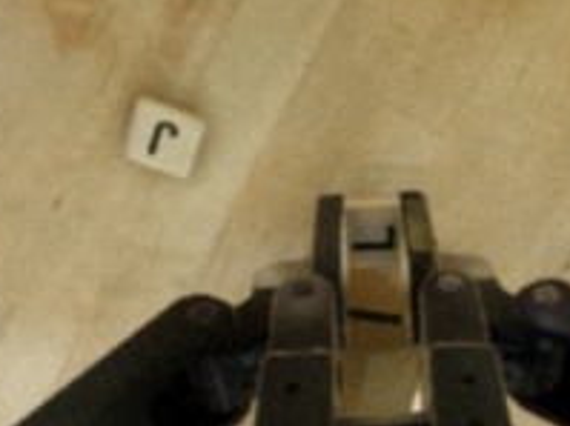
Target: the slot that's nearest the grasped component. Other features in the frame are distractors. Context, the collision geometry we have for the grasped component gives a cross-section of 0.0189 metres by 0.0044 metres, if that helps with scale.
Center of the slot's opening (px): x=367, y=315
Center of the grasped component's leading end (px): x=375, y=264
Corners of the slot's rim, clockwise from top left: x=330, y=305, x=402, y=315, x=404, y=326, x=330, y=315
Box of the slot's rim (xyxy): [330, 305, 404, 326]
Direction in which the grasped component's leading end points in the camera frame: [0.00, 0.87, 0.49]
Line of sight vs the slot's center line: 62°
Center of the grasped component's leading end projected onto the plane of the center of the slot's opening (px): x=366, y=305
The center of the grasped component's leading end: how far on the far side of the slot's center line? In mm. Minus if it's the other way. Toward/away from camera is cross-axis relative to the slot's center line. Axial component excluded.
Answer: +5.8
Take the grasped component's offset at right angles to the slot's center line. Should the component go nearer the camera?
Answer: Yes
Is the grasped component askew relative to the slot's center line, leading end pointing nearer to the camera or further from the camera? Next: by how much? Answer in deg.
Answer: Further, 8°
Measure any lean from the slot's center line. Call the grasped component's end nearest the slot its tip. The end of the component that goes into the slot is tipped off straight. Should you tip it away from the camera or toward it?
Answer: toward
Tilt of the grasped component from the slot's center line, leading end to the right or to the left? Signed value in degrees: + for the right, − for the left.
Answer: +12
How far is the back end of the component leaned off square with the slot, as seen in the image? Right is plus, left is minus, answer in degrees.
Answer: -12°
